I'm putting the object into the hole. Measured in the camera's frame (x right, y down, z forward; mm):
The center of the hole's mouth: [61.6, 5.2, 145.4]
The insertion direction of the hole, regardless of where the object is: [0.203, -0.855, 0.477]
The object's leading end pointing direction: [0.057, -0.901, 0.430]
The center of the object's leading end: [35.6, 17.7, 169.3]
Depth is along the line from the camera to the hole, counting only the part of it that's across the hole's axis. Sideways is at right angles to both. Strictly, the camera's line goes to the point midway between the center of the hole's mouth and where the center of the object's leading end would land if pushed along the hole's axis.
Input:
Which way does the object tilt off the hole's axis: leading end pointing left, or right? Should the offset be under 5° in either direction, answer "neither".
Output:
left
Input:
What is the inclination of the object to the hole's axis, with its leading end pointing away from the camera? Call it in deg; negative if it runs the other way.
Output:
-6
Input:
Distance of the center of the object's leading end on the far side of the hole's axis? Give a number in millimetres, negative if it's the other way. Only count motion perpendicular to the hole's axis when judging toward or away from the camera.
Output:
+20
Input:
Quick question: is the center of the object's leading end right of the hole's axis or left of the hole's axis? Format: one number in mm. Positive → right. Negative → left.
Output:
-31
